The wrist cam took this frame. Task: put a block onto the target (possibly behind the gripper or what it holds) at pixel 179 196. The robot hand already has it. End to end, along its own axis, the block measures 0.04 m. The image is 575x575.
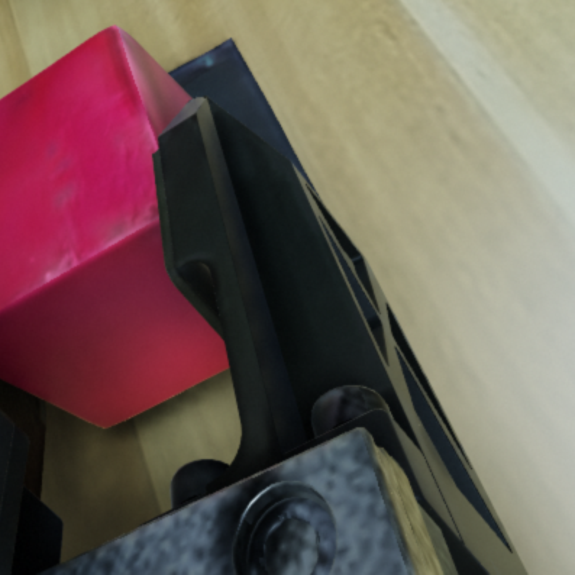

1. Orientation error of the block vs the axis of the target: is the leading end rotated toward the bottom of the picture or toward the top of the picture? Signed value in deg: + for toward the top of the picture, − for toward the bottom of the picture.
-8

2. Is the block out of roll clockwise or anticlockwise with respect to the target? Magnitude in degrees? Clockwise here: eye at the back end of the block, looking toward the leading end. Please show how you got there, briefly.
Across its leading end, its midline runs from [89, 323] to [271, 222]
Matched to the target, that would run from [88, 321] to [271, 223]
So it's rolled about 1° anticlockwise
=> Anticlockwise, 1°

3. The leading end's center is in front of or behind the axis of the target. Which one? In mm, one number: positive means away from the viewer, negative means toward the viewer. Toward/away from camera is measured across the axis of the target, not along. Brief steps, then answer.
Leading end at [176, 274], target at [179, 196]
Gap along the axis ≈ 8.2 mm
Pushed straight on, it lands at [194, 282]
Its miss has a component of 50.7 px toward the viewer
Scale that way ≈ 4.78 px/mm
Offset = 50.7 / 4.78 = 10.6 mm
=> -10.6

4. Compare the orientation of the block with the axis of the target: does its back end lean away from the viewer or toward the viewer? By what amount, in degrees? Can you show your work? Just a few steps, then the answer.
If it were straight, the block would be seen about 26° from end-on
It's seen about 39° from end-on
Its back end leans 39 - 26 = 13° away from the viewer, so its leading end points toward the viewer
=> Away, 13°
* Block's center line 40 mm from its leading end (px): [37, 164]
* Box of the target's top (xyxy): [46, 31, 362, 389]
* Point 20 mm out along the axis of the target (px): [133, 167]
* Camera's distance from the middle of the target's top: 14.8 cm
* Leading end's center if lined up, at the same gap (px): [161, 185]
